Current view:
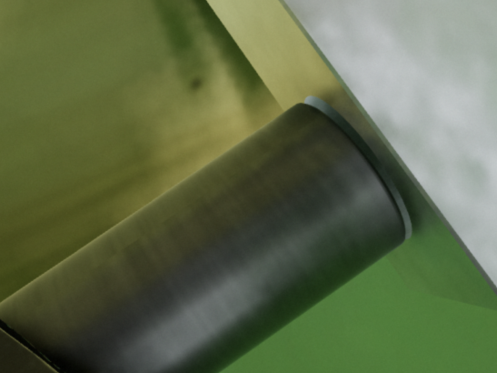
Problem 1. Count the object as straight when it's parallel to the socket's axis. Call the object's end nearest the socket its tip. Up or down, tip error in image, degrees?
Up 2°
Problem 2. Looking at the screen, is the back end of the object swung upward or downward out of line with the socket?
downward
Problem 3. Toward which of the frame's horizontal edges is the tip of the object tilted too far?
Toward the top edge
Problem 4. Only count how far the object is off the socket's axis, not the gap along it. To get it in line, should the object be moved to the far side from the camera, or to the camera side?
To the far side from the camera, 3.8 mm.
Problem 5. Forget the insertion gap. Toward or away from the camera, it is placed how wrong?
Too much toward the camera
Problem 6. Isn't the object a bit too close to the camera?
Yes
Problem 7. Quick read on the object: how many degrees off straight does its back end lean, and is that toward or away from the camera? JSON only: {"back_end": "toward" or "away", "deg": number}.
{"back_end": "toward", "deg": 2}
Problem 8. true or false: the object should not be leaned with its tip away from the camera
true
